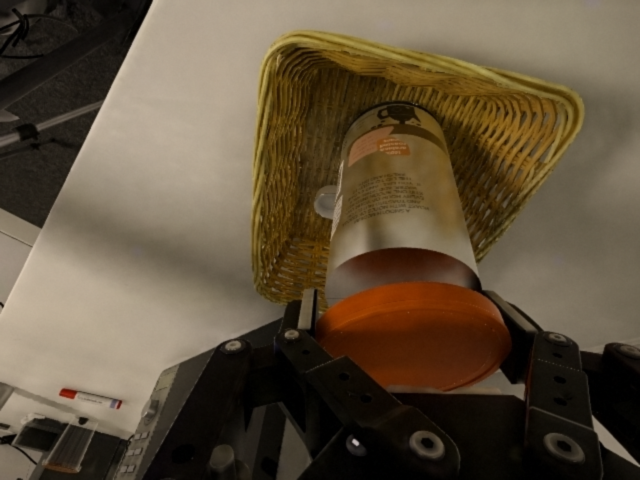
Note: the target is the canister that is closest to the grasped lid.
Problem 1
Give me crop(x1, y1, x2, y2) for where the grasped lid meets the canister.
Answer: crop(220, 130, 570, 480)
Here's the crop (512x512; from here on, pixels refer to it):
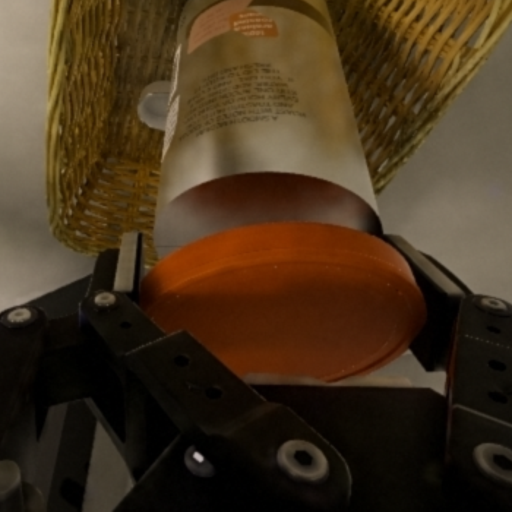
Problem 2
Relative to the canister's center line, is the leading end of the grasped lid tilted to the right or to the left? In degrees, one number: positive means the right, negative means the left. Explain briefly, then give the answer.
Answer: Leading end at (268, 307)
10 mm back along its center line: (274, 341)
If it were straight, that would be at (270, 342)
The difference has a component of 4.6 px to the right
At about 3.86 px/mm, that's 4.6 / 3.86 = 1.2 mm
Its back end leans asin(1.2 / 10) = 7° that way, so its leading end points to the left
Answer: -7
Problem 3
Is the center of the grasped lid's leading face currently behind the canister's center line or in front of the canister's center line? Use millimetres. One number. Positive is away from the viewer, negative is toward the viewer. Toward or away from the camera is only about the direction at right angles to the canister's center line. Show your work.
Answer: Leading end at (268, 307), canister at (262, 245)
Gap along the axis ≈ 25.6 mm
Pushed straight on, it lands at (264, 232)
Its miss has a component of 13.2 px toward the viewer
Scale that way ≈ 1.77 px/mm
Offset = 13.2 / 1.77 = 7.5 mm
Answer: -7.5
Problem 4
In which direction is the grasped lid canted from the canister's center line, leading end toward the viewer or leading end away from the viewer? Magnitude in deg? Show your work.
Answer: Leading end at (268, 307)
10 mm back along its center line: (274, 341)
If it were straight, that would be at (270, 342)
The difference has a component of 0.7 px toward the viewer
At about 1.58 px/mm, that's 0.7 / 1.58 = 0.4 mm
Its back end leans asin(0.4 / 10) = 2° that way, so its leading end points away from the viewer
Answer: Away, 2°
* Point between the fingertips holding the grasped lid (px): (250, 249)
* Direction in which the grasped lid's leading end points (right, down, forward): [0.00, -0.69, 0.72]
